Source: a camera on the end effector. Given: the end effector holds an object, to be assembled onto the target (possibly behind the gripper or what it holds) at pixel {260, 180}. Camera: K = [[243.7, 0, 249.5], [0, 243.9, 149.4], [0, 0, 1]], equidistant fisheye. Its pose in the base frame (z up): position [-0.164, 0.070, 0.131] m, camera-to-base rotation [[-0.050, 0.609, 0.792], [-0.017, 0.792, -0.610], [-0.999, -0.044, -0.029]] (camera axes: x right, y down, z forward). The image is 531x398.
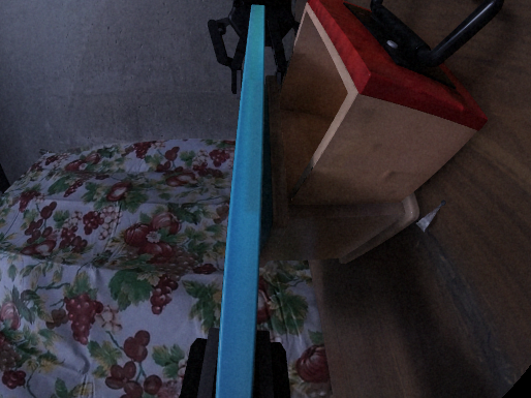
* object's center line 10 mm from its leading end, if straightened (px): [242, 195]
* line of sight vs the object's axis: 88°
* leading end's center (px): [253, 195]
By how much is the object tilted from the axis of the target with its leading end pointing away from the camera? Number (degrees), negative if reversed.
-1
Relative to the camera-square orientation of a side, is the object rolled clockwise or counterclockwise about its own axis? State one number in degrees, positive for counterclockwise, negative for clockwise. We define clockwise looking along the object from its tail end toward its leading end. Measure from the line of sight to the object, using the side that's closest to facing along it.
23
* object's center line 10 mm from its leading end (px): [242, 194]
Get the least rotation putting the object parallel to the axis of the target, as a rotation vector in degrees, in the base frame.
[-2, -1, 0]
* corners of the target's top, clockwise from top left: [266, 72], [272, 224], [254, 268], [255, 161]
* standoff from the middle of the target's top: 0.008 m
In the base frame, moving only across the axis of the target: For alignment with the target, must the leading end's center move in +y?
no
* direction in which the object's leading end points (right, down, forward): [1.00, 0.06, 0.00]
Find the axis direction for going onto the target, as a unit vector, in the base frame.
[0.00, 0.00, -1.00]
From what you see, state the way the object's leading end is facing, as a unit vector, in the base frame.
[-0.01, 0.03, -1.00]
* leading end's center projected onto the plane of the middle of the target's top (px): [262, 195]
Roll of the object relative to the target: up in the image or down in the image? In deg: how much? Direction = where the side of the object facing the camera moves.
4° down
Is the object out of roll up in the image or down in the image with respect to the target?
down
